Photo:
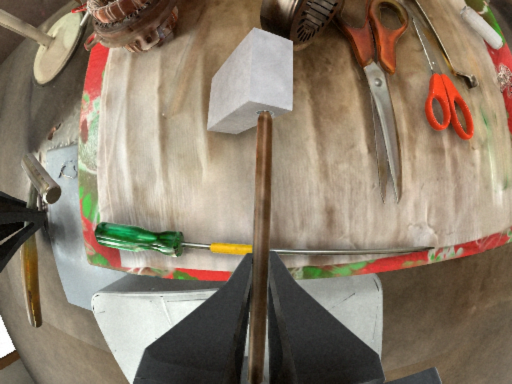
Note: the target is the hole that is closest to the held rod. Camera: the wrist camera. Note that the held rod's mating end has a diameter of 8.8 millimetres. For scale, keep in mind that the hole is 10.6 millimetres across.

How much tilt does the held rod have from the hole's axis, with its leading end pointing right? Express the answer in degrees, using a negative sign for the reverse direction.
-1
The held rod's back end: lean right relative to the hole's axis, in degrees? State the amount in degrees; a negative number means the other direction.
+1
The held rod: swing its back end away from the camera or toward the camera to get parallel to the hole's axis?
away
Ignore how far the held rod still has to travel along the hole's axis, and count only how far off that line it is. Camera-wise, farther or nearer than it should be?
Nearer
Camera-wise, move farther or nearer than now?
Farther
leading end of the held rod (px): (265, 114)
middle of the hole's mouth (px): (264, 113)
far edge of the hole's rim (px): (264, 115)
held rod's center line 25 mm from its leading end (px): (264, 152)
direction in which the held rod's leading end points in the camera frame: [0.04, -0.98, 0.22]
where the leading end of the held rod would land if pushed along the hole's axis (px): (265, 109)
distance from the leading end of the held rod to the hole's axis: 8 mm
